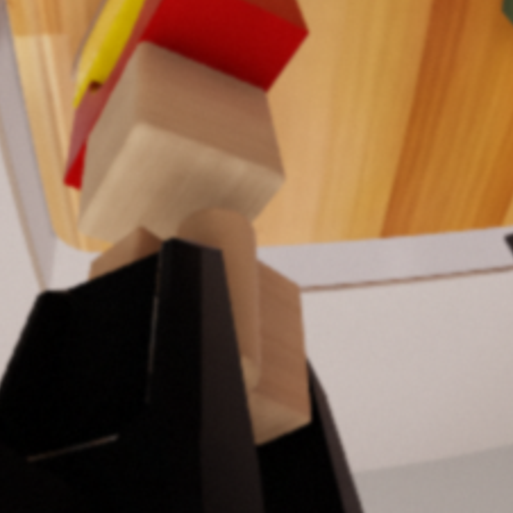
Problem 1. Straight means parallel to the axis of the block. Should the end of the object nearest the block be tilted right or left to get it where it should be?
left
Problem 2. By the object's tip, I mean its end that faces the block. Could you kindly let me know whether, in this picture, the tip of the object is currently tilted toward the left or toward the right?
The tip is tilted toward the right.
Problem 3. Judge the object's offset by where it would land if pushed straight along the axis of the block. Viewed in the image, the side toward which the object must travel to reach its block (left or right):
Left
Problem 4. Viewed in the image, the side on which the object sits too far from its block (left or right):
Right
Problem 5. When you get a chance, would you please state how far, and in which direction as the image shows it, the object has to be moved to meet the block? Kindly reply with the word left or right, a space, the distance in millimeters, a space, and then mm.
left 2.6 mm
